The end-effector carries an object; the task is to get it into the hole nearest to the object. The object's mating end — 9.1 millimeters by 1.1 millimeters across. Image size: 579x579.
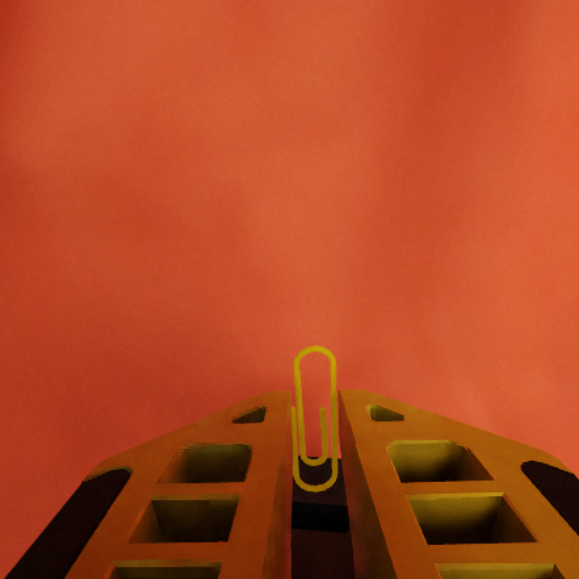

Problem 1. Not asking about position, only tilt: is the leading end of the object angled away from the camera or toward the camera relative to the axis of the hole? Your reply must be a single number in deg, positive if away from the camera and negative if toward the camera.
-8

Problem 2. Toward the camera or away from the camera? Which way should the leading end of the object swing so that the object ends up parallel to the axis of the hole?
Away

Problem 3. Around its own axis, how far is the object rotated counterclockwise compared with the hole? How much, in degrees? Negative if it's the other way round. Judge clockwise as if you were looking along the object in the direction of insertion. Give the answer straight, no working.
9

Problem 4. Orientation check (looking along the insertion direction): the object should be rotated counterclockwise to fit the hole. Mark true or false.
False

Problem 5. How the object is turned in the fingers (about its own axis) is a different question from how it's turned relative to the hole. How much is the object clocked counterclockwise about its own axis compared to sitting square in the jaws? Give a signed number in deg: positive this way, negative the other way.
2

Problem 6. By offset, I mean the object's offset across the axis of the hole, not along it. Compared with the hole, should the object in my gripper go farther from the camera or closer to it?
It should go farther from the camera.

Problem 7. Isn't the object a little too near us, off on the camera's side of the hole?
Yes
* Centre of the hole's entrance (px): (317, 516)
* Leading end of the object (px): (316, 490)
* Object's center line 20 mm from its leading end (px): (312, 413)
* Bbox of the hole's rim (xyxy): [284, 501, 350, 533]
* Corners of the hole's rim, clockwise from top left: (287, 501), (350, 506), (350, 533), (284, 527)
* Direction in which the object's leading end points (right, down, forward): [0.07, 0.91, 0.41]
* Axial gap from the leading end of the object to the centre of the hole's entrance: 12 mm
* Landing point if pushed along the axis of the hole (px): (318, 525)
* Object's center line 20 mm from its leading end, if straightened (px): (312, 424)
